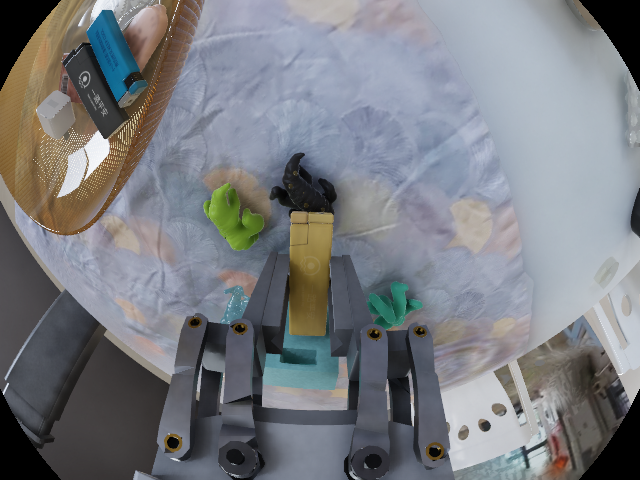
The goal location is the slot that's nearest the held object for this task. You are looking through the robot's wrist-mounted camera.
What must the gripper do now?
Tilt the held object's back end 2° left and 20° closer to the camera, pivoting on its leading end. Turn it 4° clockwise, as seen from its back end. Move the held object 5.8 mm left and 14.9 mm closer to the camera. Then guide it straight in.
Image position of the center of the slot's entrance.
(299,356)
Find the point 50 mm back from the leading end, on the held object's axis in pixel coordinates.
(310,262)
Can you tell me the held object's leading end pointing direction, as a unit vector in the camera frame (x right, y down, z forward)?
[-0.05, 0.97, 0.23]
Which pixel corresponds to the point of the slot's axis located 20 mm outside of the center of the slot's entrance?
(298,340)
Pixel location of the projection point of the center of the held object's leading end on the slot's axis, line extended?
(298,350)
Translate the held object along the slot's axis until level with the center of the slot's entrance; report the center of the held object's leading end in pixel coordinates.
(307,338)
